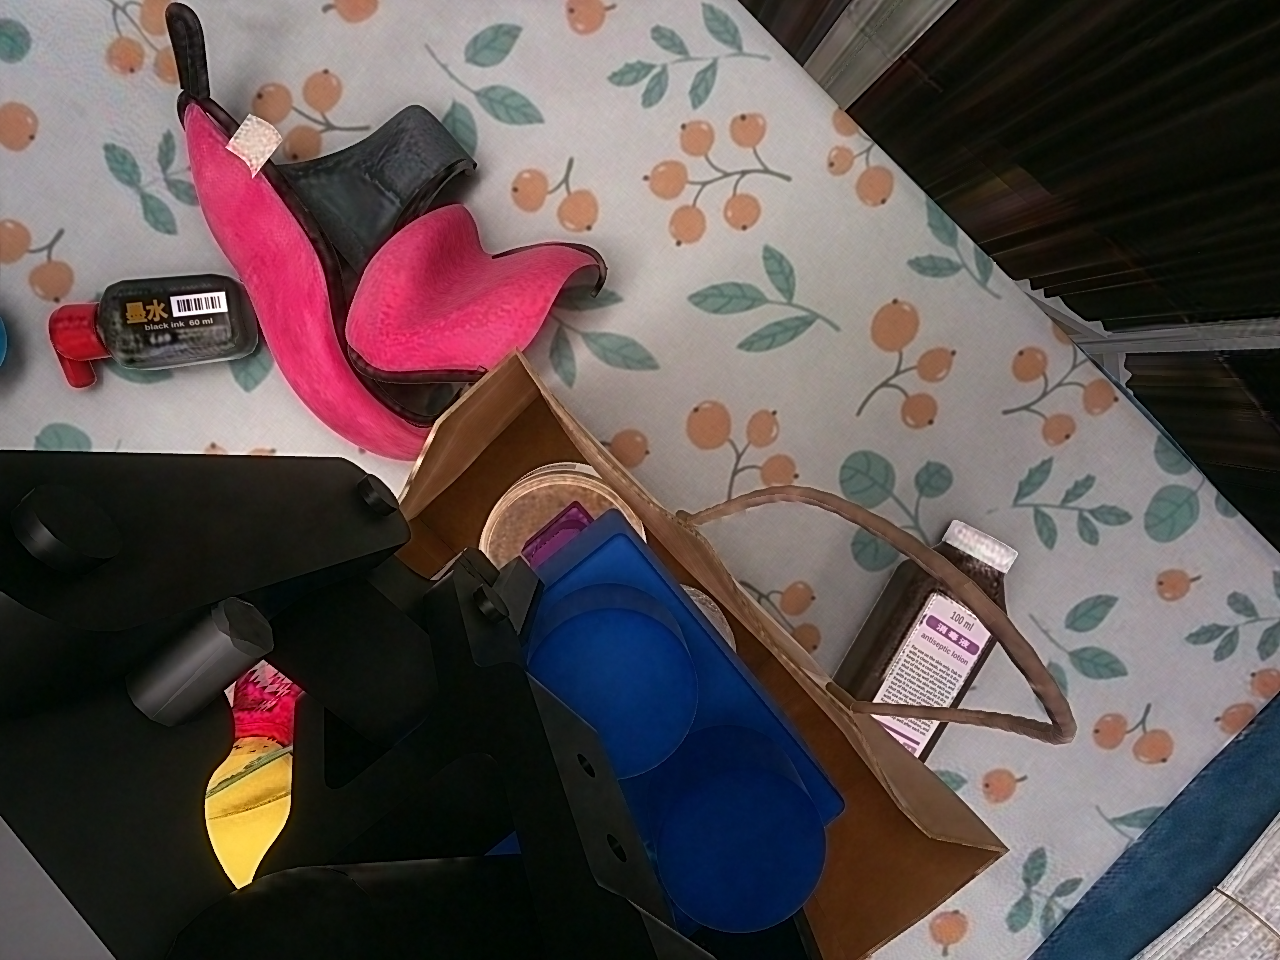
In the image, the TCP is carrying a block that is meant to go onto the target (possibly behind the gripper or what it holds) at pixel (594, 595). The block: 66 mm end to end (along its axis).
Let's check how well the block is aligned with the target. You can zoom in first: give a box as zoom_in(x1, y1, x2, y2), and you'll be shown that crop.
zoom_in(280, 330, 910, 960)
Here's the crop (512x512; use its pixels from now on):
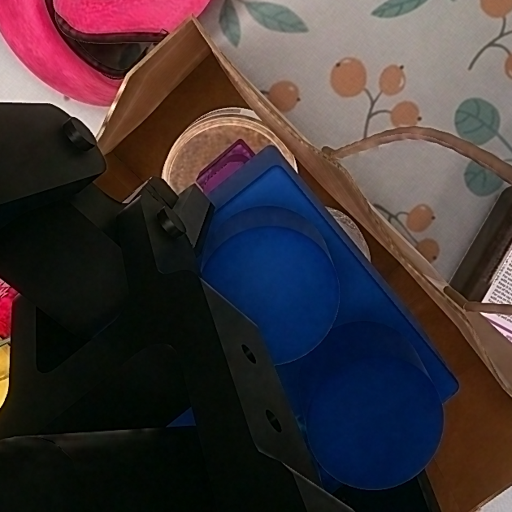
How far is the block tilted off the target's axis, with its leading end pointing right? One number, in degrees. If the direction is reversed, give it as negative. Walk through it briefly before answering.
Leading end at [253, 310]
10 mm back along its center line: [254, 325]
If it were straight, that would be at [253, 326]
The difference has a component of 0.7 px right
At about 4.11 px/mm, that's 0.7 / 4.11 = 0.2 mm
Its rear end leans asin(0.2 / 10) = 1° that way, so its leading end points left
Final answer: -1
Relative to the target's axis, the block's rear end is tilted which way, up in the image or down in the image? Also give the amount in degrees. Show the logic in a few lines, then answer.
Leading end at [253, 310]
10 mm back along its center line: [254, 325]
If it were straight, that would be at [253, 326]
The difference has a component of 1.1 px up in the image
At about 3.94 px/mm, that's 1.1 / 3.94 = 0.3 mm
Its rear end leans asin(0.3 / 10) = 2° that way, so its leading end points down in the image
Final answer: 2 deg up
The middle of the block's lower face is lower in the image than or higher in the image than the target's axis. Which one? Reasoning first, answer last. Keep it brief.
Leading end at [253, 310], target at [255, 216]
Gap along the axis ≈ 156.5 mm
Pushed straight on, it lands at [256, 185]
Its miss has a component of 30.3 px up in the image
Scale that way ≈ 1.99 px/mm
Offset = 30.3 / 1.99 = 15.2 mm
Final answer: higher
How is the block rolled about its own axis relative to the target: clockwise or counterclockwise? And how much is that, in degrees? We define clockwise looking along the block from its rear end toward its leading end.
1 deg clockwise
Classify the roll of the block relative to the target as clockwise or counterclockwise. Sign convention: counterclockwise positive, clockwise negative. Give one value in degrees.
-1
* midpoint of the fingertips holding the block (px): [267, 343]
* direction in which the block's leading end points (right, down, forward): [-0.07, -0.08, 0.99]
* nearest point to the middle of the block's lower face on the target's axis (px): [252, 366]
